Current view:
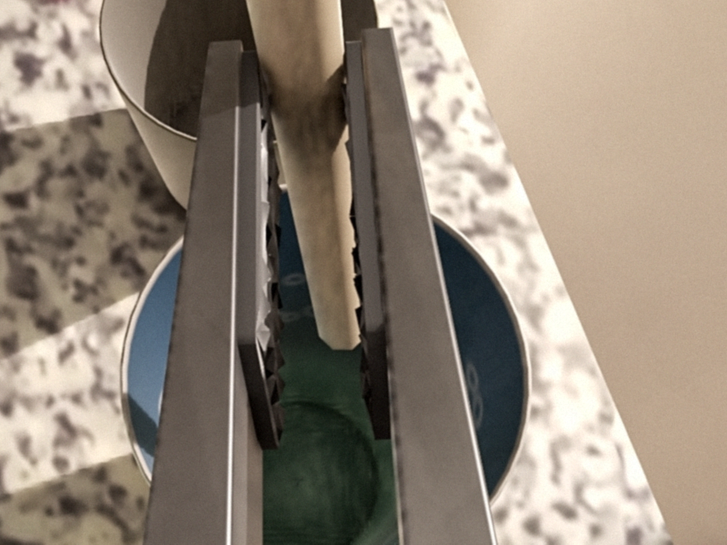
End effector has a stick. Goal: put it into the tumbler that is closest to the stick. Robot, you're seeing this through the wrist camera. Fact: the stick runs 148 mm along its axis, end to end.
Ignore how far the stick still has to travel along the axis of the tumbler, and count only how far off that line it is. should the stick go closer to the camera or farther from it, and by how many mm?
closer to the camera, 9 mm
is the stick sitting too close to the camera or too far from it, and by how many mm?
too far from the camera, 9 mm
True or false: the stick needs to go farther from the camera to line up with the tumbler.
False
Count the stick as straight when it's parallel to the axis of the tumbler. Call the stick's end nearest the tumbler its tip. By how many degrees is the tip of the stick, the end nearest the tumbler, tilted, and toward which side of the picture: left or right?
7° to the right
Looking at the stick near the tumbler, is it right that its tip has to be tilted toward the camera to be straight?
Yes
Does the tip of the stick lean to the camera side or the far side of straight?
It leans to the far side, by 2°.
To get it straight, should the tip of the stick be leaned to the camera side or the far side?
Lean it 2° to the camera side.
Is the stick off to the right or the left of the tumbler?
It's off to the right.
